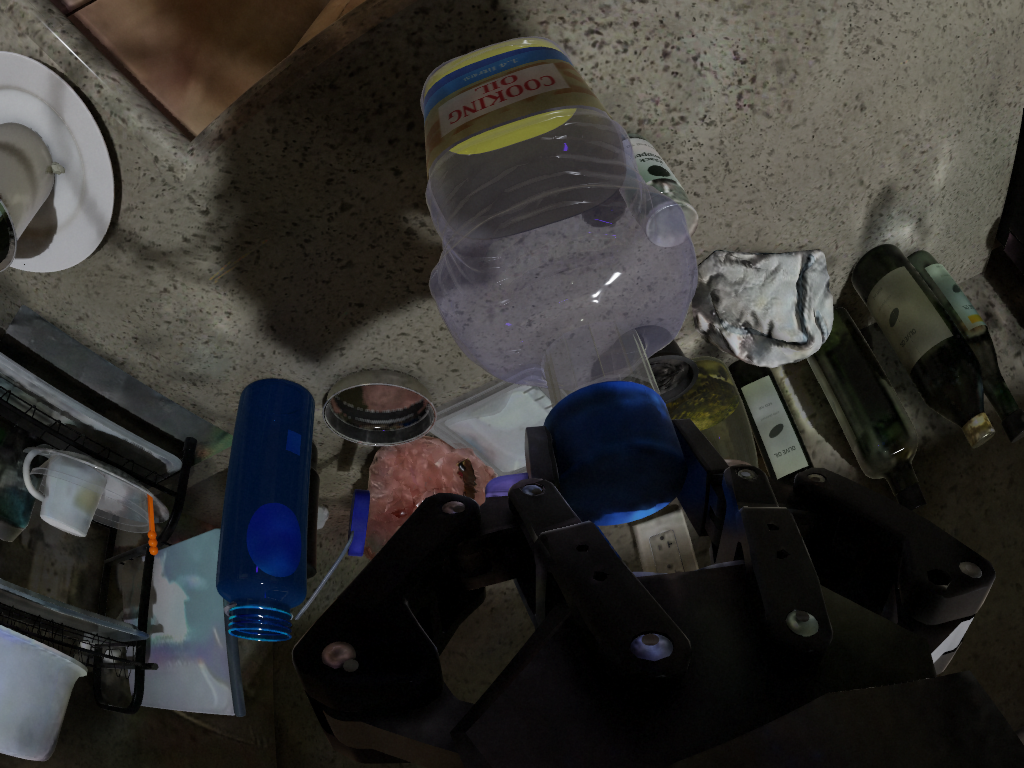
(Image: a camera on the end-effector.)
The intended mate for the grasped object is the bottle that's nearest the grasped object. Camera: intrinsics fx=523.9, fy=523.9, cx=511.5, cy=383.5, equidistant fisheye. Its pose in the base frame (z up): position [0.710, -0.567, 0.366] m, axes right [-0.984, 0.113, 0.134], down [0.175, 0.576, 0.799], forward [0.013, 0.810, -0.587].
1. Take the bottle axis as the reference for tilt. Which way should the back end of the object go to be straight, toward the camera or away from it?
Away from the camera, by 9°.
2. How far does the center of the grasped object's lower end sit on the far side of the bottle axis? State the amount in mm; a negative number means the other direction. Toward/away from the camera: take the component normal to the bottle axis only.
0
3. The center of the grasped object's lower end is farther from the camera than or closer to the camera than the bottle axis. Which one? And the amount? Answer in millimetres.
0 mm
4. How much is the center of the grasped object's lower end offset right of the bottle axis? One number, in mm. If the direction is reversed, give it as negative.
-2
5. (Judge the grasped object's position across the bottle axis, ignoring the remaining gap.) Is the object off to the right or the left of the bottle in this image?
The left
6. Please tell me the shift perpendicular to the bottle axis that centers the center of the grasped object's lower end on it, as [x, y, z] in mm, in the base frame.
[-2.3, -0.7, 0.0]
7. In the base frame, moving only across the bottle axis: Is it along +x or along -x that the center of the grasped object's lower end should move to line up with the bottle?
-x
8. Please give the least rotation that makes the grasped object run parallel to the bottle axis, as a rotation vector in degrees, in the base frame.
[-9, -3, 0]
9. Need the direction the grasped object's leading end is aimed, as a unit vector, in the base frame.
[-0.05, 0.15, -0.99]
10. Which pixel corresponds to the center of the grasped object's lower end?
(604, 423)
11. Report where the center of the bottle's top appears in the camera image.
(607, 407)
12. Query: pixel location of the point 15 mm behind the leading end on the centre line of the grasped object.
(613, 460)
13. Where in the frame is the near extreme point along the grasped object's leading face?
(593, 381)
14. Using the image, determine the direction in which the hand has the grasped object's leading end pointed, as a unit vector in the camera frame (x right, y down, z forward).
[-0.07, -0.71, 0.70]
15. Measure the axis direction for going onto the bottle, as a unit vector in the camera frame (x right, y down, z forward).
[-0.13, -0.80, 0.59]
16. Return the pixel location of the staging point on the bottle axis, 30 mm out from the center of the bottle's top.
(630, 488)
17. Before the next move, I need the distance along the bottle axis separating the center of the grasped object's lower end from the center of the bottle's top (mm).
6
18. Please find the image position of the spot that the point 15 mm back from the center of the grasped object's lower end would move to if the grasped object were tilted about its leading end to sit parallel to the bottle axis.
(615, 464)
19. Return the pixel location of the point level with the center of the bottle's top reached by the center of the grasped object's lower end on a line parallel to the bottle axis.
(601, 409)
